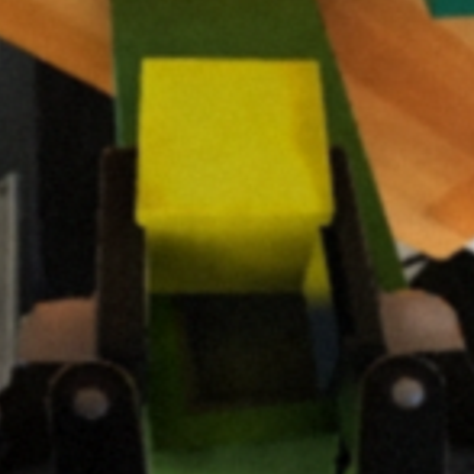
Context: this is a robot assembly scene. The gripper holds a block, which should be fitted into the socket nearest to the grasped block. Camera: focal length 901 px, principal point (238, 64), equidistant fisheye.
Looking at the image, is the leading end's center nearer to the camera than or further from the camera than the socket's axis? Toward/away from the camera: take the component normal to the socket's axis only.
Further
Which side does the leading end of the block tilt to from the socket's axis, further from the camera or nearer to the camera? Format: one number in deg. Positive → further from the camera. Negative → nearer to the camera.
9
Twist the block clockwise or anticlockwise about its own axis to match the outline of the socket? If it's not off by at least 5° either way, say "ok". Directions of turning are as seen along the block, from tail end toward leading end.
Anticlockwise
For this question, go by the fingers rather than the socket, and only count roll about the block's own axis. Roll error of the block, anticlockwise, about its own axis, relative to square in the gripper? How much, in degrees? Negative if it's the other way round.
0
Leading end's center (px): (224, 221)
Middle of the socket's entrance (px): (280, 308)
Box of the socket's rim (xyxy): [173, 223, 397, 405]
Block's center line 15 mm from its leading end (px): (228, 178)
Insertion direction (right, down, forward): [-0.06, 0.73, 0.68]
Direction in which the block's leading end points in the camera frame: [-0.06, 0.62, 0.78]
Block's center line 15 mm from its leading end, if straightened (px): (229, 167)
